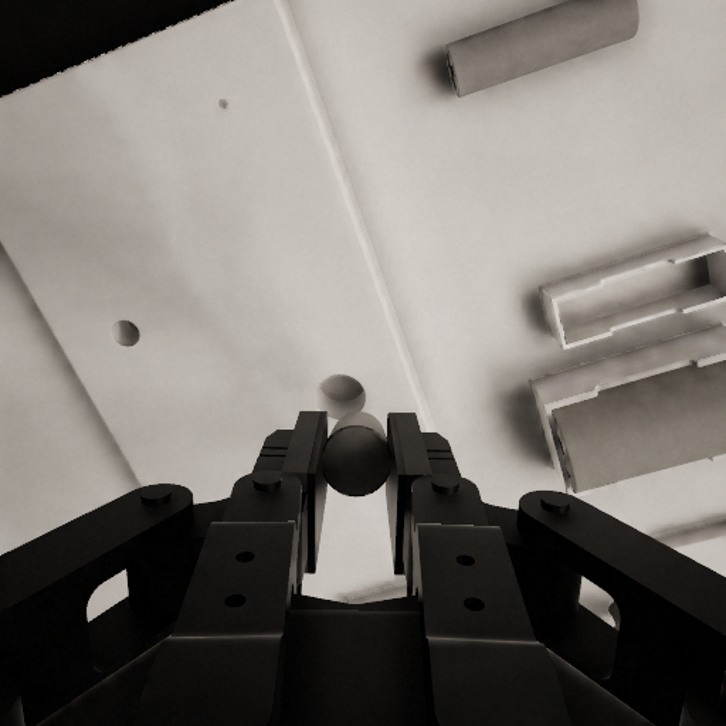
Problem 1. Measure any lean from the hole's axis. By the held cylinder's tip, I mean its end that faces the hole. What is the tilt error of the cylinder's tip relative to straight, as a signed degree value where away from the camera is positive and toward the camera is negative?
+24°
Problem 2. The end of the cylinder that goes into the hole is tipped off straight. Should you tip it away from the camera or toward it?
toward
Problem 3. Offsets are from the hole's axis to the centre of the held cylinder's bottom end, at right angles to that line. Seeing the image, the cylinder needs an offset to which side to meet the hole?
The left
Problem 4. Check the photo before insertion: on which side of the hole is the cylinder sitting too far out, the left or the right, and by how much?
The right, 6.9 mm
